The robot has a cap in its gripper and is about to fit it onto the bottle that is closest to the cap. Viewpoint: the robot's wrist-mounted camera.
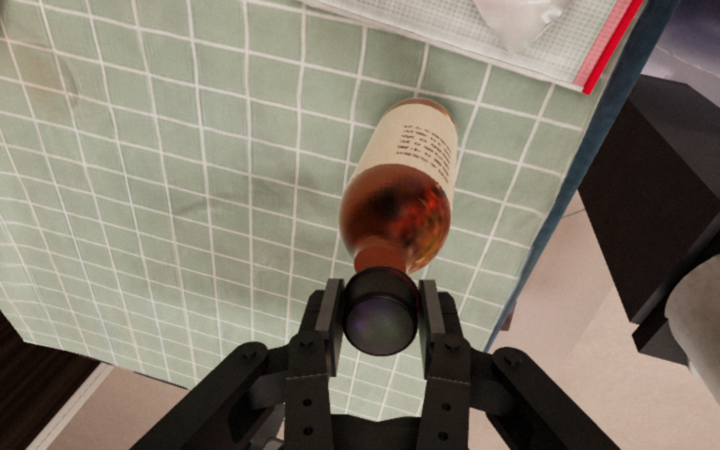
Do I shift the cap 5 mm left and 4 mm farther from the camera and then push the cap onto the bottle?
No. Swing the cap's back end 5.2° left and 14.4° farther from the camera, pivoting on its leading end. Then make that move, and guide it straight on.

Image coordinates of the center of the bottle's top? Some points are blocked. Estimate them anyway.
(379, 267)

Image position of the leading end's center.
(381, 299)

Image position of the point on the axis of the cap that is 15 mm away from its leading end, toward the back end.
(380, 318)

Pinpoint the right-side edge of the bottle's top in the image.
(405, 275)

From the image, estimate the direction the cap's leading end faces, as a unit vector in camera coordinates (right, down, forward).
[0.08, -0.37, 0.93]

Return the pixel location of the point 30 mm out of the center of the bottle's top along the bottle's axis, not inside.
(367, 311)

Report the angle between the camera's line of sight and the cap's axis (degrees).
31.6

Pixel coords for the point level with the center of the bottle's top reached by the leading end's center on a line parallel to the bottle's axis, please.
(390, 264)
